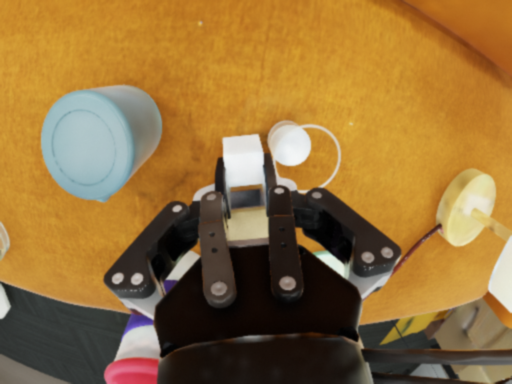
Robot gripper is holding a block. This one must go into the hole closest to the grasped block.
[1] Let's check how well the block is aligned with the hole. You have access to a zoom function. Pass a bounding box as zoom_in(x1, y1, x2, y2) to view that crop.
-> zoom_in(170, 110, 310, 250)
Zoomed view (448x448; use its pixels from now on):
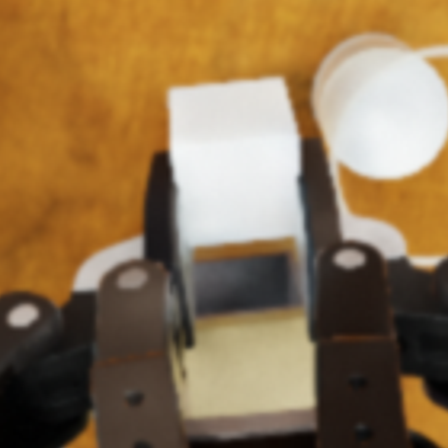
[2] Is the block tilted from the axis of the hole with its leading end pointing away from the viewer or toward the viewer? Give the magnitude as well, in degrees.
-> Away, 14°
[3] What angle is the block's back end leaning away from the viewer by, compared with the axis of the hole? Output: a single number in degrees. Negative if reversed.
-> -14
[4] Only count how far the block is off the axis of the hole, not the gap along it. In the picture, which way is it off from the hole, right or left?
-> right
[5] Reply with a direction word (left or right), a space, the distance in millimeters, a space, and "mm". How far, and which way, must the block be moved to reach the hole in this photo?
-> left 1.6 mm
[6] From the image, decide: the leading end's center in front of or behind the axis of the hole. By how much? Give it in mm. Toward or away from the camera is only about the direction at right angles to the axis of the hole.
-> In front, 3.7 mm
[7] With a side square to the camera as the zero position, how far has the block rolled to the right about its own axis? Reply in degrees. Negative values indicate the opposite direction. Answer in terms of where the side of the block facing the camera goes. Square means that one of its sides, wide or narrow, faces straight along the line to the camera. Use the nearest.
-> 2
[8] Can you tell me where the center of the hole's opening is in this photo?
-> [237, 283]
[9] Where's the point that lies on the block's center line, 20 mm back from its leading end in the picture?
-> [231, 128]
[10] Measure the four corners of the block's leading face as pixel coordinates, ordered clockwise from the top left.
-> [180, 182], [287, 171], [302, 236], [184, 249]
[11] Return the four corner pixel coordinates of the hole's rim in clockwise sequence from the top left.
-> [180, 265], [286, 253], [302, 304], [183, 317]
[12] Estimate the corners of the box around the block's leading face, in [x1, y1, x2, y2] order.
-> [180, 171, 302, 249]
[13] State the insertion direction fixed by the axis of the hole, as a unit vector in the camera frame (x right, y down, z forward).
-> [0.06, 0.89, 0.44]
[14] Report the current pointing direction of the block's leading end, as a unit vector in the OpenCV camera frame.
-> [0.04, 0.77, 0.64]
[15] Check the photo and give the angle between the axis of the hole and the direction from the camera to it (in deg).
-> 62°
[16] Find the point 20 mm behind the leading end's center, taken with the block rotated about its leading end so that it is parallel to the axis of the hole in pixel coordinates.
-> [230, 118]
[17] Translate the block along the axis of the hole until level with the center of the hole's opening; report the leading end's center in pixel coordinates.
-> [245, 290]
